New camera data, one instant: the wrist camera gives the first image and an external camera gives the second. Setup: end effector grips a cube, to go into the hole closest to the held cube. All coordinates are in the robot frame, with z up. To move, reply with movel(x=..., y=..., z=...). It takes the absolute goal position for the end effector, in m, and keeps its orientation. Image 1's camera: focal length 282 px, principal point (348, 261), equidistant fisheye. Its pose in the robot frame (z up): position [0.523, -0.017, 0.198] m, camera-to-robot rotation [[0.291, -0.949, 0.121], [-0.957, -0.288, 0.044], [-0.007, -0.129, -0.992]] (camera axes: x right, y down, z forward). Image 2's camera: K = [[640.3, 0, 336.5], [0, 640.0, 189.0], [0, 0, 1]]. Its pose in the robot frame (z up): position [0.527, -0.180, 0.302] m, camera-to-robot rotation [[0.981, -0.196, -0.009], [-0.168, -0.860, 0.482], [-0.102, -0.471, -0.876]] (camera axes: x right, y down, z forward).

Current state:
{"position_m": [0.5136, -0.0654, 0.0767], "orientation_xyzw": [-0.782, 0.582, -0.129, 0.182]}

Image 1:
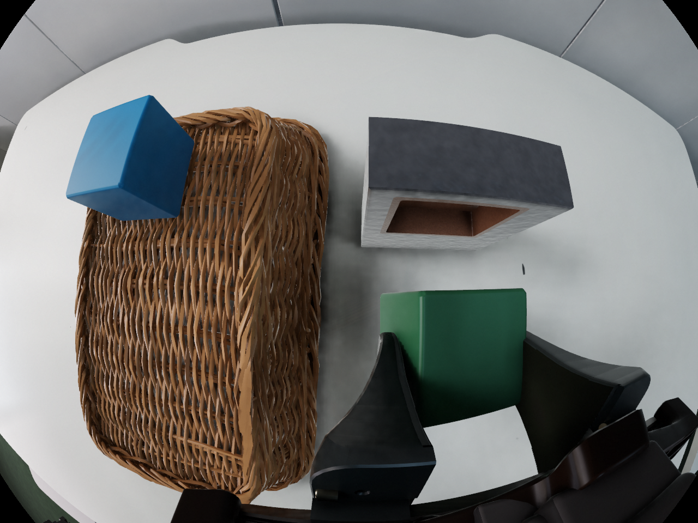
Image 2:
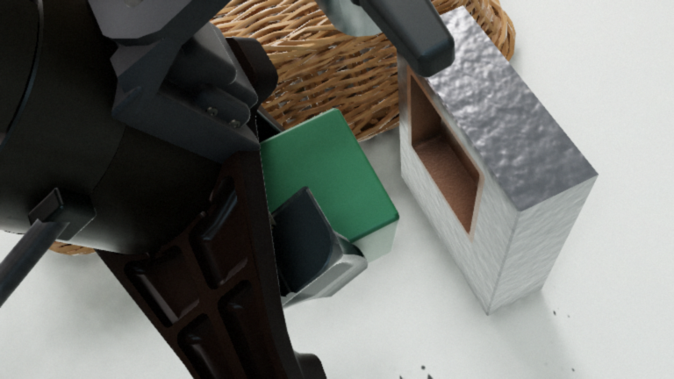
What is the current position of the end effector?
[0.5136, -0.0654, 0.0767]
